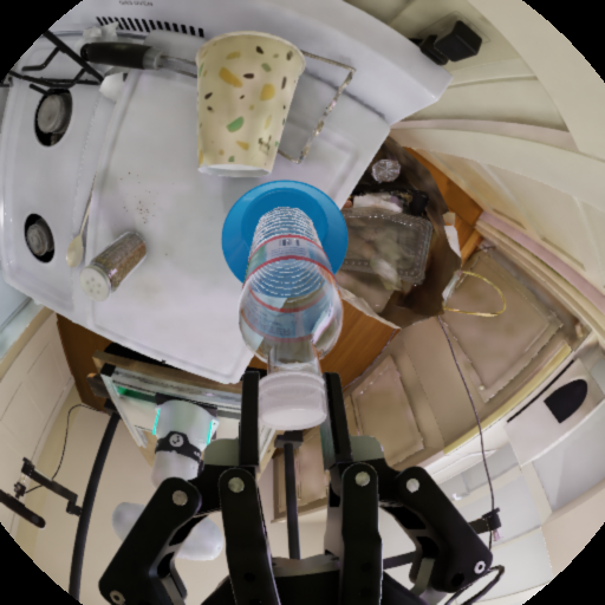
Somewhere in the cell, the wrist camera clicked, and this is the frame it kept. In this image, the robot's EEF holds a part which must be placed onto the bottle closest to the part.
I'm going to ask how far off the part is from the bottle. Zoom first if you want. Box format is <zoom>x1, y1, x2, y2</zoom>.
<zoom>220, 310, 340, 430</zoom>
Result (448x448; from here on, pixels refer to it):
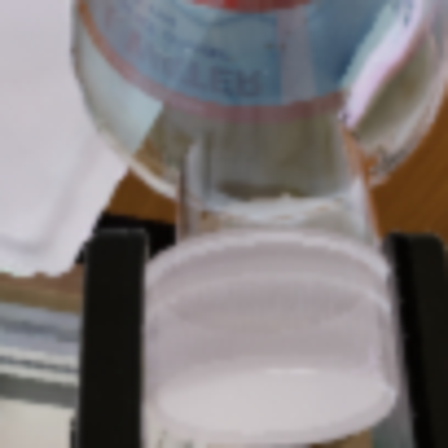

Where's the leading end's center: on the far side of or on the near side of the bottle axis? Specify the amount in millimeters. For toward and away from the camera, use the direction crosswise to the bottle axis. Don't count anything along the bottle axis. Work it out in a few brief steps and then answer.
Leading end at [264, 289], bottle at [279, 263]
Gap along the axis ≈ 7.7 mm
Pushed straight on, it lands at [261, 237]
Its miss has a component of 27.5 px to the near side
Scale that way ≈ 5.2 px/mm
Offset = 27.5 / 5.2 = 5.3 mm
Final answer: 5.3 mm to the near side

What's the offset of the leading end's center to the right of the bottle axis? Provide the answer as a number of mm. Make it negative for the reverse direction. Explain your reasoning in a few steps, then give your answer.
Leading end at [264, 289], bottle at [279, 263]
Gap along the axis ≈ 7.7 mm
Pushed straight on, it lands at [261, 237]
Its miss has a component of 16.3 px left
Scale that way ≈ 8.46 px/mm
Offset = 16.3 / 8.46 = 1.9 mm
Final answer: -1.9

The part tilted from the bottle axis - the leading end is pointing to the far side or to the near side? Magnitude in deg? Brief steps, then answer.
If it were straight, the part would be seen about 54° from end-on
It's seen about 63° from end-on
Its back end leans 63 - 54 = 9° to the far side, so its leading end points to the near side
Final answer: 9 degrees to the near side

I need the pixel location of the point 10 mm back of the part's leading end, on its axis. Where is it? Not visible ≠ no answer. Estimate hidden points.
[269, 371]

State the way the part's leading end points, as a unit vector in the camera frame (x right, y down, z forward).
[-0.08, -0.70, 0.71]

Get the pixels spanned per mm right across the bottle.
8.3

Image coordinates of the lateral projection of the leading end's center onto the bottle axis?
[282, 315]
